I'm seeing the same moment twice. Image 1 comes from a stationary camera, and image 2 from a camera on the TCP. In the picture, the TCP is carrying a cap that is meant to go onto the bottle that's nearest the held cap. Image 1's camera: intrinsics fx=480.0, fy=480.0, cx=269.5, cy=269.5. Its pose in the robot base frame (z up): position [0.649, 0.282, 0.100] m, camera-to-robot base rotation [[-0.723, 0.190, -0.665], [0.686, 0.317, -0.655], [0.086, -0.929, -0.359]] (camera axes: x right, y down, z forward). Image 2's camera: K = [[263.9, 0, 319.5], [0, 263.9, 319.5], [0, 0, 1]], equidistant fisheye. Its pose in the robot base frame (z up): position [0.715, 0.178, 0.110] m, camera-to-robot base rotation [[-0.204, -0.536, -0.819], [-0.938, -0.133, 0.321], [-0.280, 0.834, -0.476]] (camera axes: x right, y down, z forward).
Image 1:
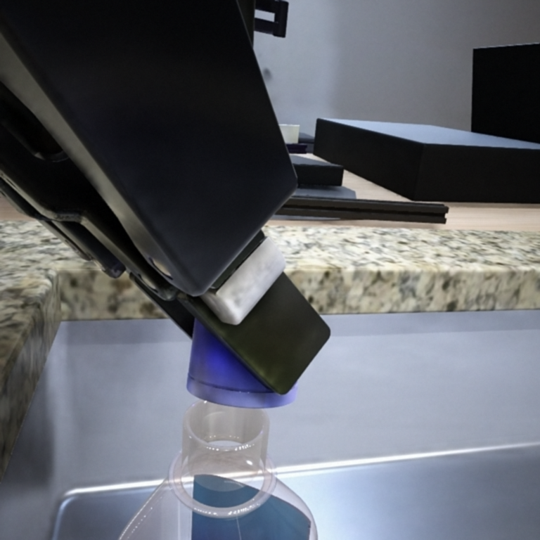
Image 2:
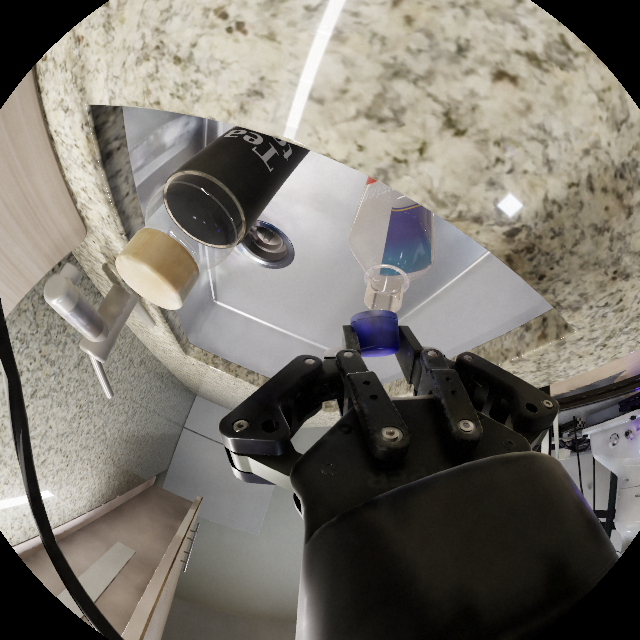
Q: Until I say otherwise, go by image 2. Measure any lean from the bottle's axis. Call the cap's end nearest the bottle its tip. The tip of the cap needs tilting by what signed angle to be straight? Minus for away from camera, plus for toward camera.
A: -14°
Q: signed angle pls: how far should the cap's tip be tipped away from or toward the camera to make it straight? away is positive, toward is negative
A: +14°
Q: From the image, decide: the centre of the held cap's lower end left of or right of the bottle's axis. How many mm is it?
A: 4 mm left
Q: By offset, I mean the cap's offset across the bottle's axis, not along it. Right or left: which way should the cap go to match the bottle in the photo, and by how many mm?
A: Right, 4 mm
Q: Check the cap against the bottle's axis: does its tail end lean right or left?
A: Right
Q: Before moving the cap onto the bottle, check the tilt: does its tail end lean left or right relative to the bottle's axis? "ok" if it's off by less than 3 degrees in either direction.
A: Right
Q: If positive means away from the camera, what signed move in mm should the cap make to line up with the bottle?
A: -2 mm
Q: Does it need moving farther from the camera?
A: No.
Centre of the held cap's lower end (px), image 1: (241, 391)
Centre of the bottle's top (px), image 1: (226, 420)
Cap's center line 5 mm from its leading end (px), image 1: (243, 373)
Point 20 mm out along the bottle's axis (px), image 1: (230, 360)
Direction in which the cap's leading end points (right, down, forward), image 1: [-0.11, 0.99, 0.01]
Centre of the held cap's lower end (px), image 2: (373, 317)
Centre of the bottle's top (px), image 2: (382, 302)
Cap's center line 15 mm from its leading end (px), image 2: (375, 340)
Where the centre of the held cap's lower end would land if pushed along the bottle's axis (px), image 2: (376, 303)
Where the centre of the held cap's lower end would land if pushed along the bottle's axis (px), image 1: (238, 425)
